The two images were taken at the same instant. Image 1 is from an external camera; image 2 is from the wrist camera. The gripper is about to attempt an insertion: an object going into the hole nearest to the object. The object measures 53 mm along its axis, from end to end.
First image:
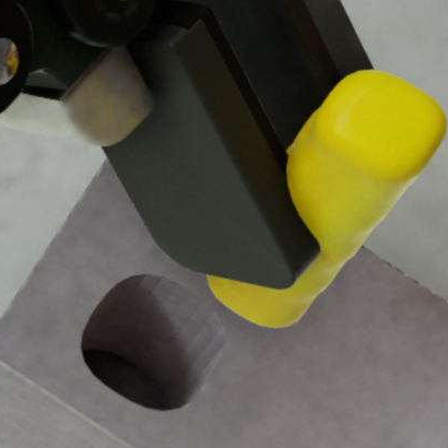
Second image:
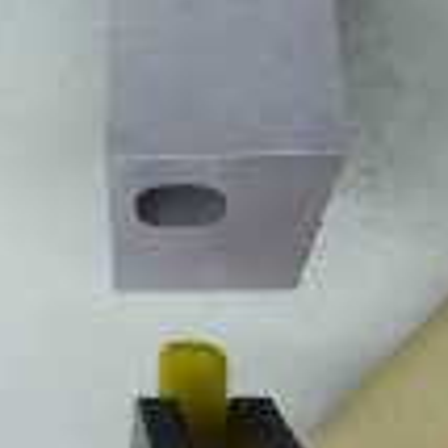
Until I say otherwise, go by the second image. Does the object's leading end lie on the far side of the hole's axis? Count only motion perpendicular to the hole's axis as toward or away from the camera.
yes
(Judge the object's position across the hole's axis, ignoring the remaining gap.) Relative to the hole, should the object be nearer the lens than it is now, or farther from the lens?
Nearer
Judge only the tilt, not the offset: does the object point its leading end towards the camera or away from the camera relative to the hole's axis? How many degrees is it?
0.0 degrees
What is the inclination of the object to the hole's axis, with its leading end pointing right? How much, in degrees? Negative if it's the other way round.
1.1
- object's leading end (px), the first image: [261, 280]
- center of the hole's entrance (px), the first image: [154, 342]
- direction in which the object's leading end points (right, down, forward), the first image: [-0.30, 0.37, 0.88]
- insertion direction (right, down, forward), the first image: [-0.31, 0.38, 0.87]
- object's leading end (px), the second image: [192, 348]
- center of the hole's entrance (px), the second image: [179, 207]
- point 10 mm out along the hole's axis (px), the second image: [180, 255]
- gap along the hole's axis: 25.9 mm
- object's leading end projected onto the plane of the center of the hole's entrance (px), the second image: [190, 222]
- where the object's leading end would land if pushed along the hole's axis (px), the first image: [204, 354]
